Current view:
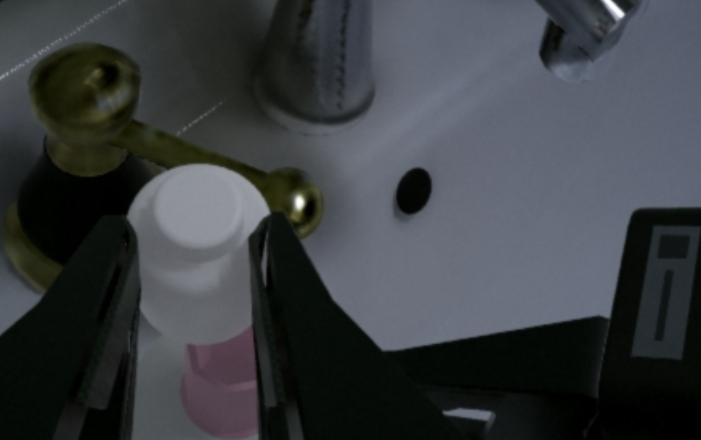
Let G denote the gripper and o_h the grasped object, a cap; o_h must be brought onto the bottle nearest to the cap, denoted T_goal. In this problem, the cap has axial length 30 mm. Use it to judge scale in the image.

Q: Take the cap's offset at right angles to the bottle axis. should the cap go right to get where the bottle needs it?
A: yes
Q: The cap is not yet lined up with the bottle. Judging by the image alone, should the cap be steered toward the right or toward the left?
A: Toward the right
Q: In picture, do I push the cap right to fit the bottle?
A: Yes
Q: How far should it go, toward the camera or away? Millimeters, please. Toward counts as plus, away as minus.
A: +7.0 mm
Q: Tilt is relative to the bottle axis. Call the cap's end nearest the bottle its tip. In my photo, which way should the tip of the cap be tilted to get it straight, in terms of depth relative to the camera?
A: Toward the camera
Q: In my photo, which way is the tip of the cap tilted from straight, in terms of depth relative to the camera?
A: Away from the camera
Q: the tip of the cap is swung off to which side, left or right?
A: right
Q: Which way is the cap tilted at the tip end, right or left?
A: Right
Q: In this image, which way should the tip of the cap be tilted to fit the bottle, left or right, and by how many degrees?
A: Left, 2 degrees
